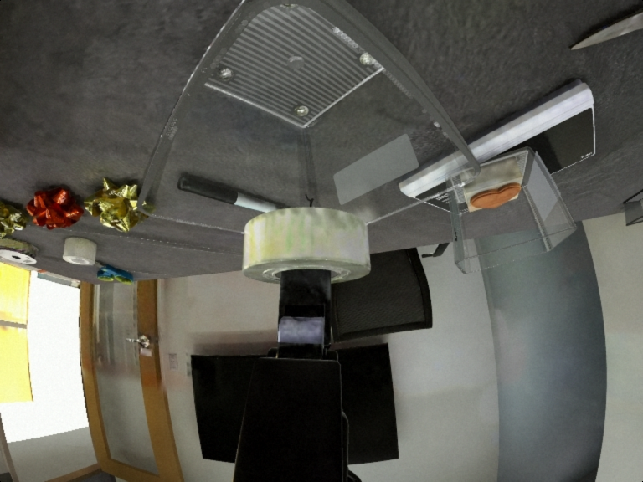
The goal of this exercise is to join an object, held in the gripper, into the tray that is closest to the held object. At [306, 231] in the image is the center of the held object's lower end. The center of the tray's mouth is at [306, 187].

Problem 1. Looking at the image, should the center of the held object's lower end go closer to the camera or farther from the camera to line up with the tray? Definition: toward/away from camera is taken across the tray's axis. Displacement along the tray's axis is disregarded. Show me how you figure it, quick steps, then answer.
Leading end at [306, 231], tray at [306, 187]
Gap along the axis ≈ 5.5 mm
Pushed straight in, it lands at [304, 220]
Its miss has a component of 32.4 px farther from the camera
Scale that way ≈ 1.08 px/mm
Offset = 32.4 / 1.08 = 30.0 mm
So: closer

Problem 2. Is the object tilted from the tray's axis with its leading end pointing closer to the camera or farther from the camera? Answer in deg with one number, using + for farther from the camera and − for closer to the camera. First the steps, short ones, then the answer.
If it were straight, the object would be seen about 70° from end-on
It's seen about 70° from end-on
Its tail end leans 70 - 70 = 0°
So: 0

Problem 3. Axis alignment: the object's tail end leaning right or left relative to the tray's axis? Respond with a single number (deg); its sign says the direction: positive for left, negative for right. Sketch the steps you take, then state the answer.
Leading end at [306, 231]
10 mm back along its center line: [306, 254]
If it were straight, that would be at [308, 253]
The difference has a component of 1.8 px left
At about 2.34 px/mm, that's 1.8 / 2.34 = 0.8 mm
Its tail end leans asin(0.8 / 10) = 5° that way, so its leading end points right
So: +5
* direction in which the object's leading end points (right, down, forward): [-0.03, -0.95, 0.31]
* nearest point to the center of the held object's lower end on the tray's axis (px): [308, 201]
